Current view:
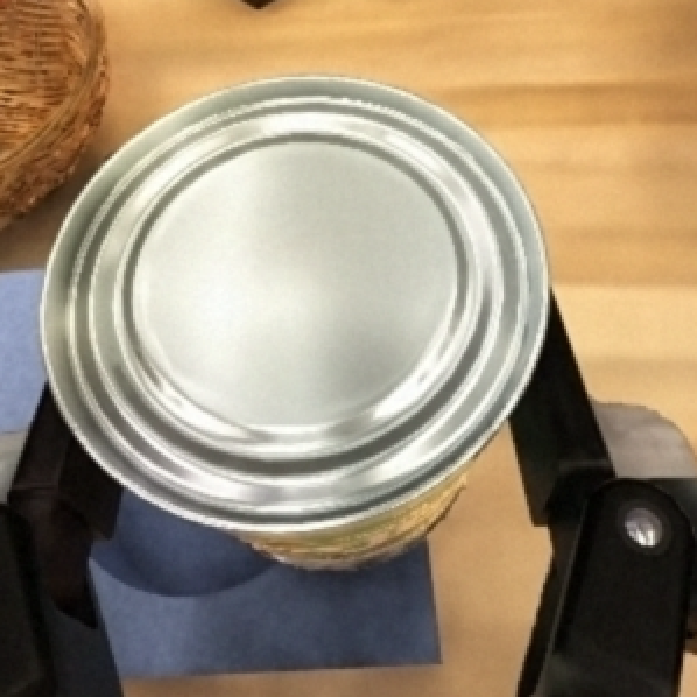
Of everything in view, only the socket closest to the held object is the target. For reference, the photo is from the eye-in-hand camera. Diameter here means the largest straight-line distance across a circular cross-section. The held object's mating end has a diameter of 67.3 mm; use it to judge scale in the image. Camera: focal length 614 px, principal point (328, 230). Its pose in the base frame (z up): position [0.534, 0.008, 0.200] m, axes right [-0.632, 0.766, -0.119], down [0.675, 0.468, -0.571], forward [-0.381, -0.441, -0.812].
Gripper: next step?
Tilt the held object's top 2.3° to the left and 3.5° toward the top of the picture, pivoting on its bottom. Move the held object 33.2 mm to the left. Then push it straight in.

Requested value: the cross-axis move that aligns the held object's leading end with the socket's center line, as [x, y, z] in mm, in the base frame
[22.1, -24.8, 0.0]

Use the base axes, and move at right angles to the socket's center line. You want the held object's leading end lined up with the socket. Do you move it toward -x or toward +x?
+x

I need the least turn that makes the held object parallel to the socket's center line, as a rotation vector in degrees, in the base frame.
[4, -1, 0]

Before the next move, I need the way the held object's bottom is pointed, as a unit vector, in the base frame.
[-0.02, -0.07, -1.00]
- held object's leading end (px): (332, 410)
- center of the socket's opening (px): (202, 428)
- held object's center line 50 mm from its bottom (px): (310, 329)
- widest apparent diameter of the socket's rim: 315 px
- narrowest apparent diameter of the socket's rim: 268 px
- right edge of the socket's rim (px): (347, 422)
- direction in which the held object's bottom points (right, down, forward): [0.08, 0.52, 0.85]
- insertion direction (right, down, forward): [0.12, 0.57, 0.81]
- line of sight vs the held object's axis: 15.9°
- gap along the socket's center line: 5.6 mm
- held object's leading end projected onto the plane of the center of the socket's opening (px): (334, 418)
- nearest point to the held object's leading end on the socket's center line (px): (196, 421)
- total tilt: 4.1°
